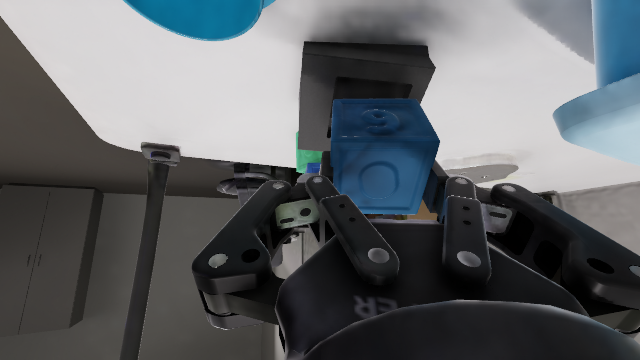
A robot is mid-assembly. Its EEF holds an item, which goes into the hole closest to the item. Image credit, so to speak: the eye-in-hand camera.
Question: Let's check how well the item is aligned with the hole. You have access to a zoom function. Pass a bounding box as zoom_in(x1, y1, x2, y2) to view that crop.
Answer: zoom_in(260, 30, 460, 230)
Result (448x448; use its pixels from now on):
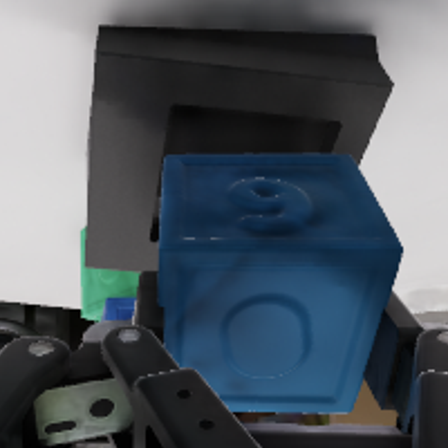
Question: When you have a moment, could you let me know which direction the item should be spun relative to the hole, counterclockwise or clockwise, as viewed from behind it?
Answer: Clockwise
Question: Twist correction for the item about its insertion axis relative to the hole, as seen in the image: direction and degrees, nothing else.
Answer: clockwise 8°
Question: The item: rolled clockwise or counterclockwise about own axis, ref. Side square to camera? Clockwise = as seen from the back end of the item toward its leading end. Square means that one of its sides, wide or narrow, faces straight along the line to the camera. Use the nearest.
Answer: clockwise
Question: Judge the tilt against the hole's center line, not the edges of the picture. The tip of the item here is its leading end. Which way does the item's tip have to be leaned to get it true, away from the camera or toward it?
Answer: Toward
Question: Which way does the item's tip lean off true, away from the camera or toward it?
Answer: Away
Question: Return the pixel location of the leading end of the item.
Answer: [247, 233]
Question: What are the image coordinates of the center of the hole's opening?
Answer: [237, 187]
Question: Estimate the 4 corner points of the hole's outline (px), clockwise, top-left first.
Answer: [170, 102], [343, 121], [291, 255], [149, 241]
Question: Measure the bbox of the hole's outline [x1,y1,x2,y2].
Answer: [149, 102, 343, 255]
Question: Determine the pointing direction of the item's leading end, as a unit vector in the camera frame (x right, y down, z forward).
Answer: [0.06, -0.64, 0.77]
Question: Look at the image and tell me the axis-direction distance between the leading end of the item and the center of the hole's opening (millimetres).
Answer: 27.0
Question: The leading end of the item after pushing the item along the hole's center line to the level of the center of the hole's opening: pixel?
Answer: [239, 186]
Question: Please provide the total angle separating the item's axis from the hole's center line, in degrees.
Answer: 8
